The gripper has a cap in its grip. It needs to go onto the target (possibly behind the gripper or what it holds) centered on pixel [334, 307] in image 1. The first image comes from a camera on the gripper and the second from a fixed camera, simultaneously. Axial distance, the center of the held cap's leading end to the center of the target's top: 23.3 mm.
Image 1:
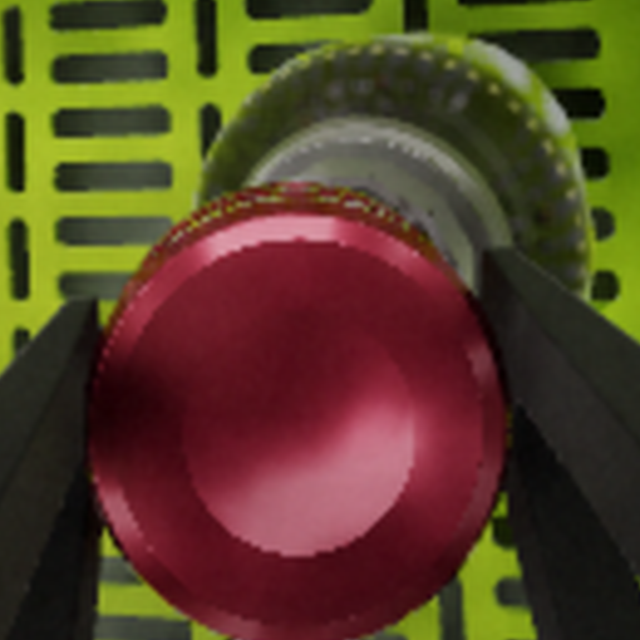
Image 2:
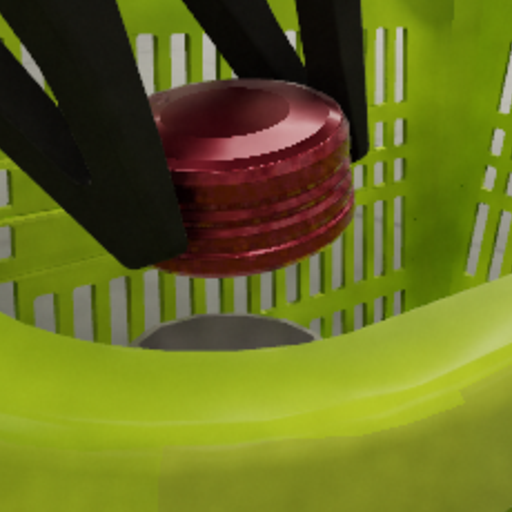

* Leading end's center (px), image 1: [292, 369]
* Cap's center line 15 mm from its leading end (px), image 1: [297, 413]

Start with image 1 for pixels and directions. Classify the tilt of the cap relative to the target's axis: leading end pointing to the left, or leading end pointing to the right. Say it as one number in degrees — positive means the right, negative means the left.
-15

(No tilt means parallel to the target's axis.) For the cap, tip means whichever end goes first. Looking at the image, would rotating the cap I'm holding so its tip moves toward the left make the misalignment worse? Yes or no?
Yes
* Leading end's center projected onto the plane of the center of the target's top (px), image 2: [231, 347]
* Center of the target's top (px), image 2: [232, 348]

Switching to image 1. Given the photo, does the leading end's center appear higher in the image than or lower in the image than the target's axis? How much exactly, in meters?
0.0004 m lower
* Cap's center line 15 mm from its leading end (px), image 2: [229, 140]
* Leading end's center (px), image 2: [239, 220]
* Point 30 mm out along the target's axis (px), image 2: [243, 183]
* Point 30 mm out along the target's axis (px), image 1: [278, 386]
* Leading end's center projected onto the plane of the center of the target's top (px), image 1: [334, 311]

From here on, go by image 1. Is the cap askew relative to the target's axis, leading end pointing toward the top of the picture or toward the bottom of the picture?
Down

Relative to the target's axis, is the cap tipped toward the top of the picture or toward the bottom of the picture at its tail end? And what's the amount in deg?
3 deg up
